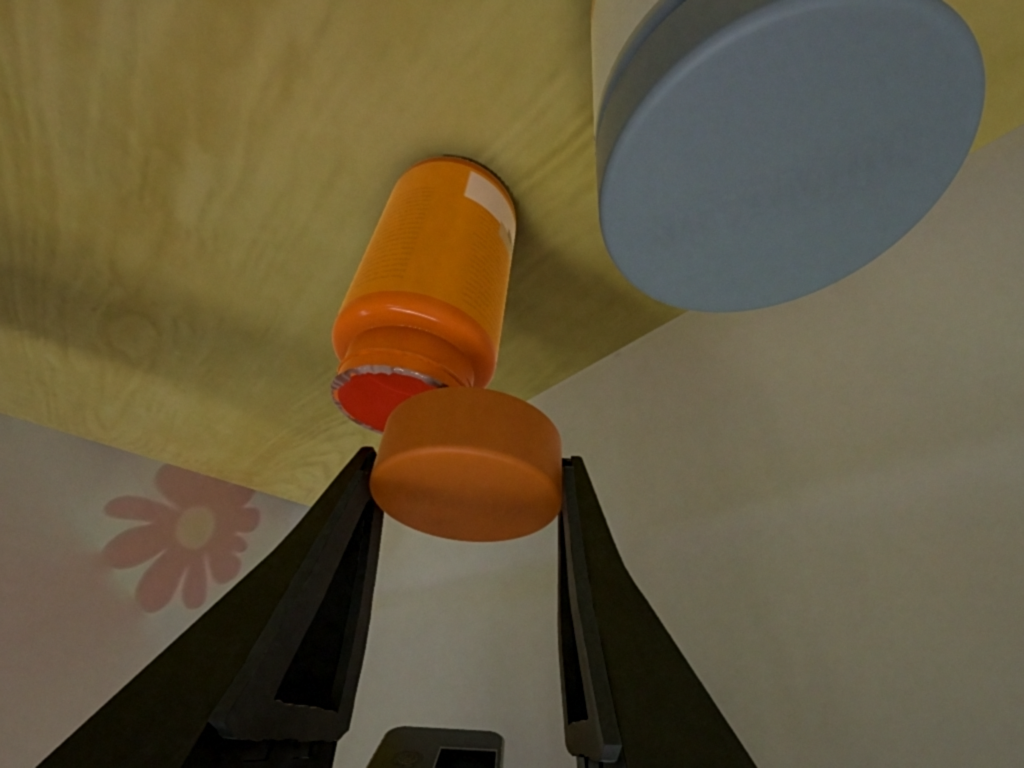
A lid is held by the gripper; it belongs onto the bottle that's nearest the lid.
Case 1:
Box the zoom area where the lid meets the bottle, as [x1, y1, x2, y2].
[210, 260, 670, 720]
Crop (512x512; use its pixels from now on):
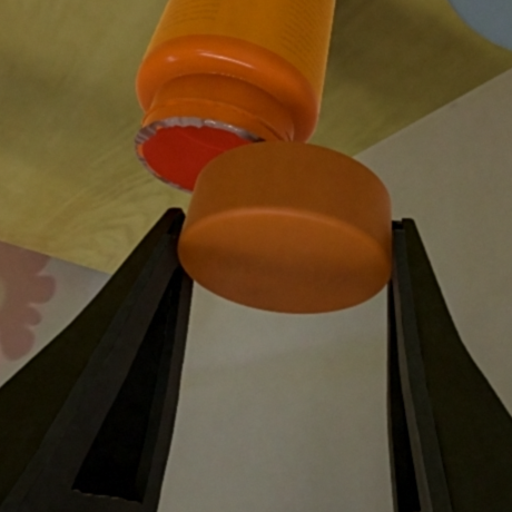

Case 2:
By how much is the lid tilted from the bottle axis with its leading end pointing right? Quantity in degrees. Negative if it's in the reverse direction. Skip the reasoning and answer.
0

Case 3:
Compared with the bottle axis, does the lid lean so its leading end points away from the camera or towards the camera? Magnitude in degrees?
away, 7 degrees

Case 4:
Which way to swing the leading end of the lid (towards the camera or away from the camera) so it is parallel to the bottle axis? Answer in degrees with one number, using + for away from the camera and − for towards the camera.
-7
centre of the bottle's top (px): (211, 166)
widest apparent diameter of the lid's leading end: 197 px
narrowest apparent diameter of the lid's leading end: 113 px
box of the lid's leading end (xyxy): [195, 140, 391, 254]
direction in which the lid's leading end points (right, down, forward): [0.06, -0.73, 0.68]
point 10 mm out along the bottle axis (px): (202, 199)
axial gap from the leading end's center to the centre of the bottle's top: 7.6 mm
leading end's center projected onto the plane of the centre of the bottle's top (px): (297, 180)
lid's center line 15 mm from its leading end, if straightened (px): (284, 261)
